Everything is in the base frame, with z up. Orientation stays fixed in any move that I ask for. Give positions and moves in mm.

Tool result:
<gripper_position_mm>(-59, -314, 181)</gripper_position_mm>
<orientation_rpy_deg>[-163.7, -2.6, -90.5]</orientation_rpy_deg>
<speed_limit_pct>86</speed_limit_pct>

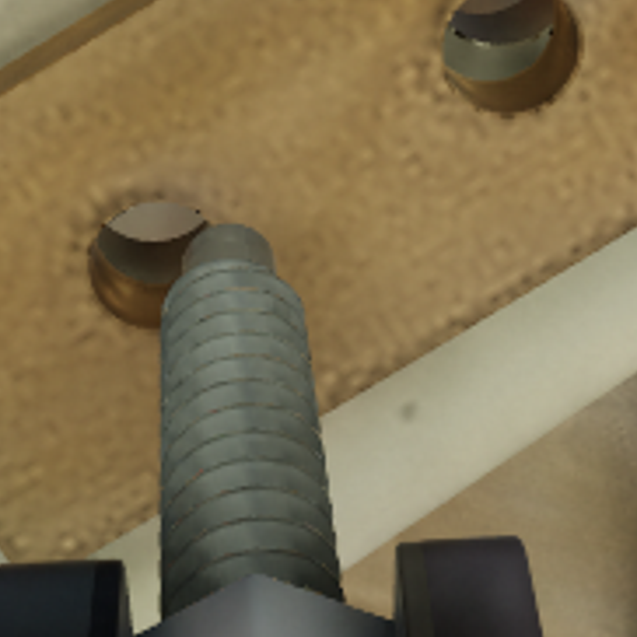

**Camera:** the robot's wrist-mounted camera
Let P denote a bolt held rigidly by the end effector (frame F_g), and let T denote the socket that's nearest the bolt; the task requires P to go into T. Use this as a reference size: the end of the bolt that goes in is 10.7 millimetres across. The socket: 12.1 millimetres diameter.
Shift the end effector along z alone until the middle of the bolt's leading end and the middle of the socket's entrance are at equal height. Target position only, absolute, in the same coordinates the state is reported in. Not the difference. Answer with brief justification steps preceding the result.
Now at (-59, -314, 181)
Move by (0, 0, -11)
x: -59 + 0 = -59
y: -314 + 0 = -314
z: 181 - 11 = 170
Answer: (-59, -314, 170)
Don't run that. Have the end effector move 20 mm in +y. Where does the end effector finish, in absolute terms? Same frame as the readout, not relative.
(-59, -294, 181)
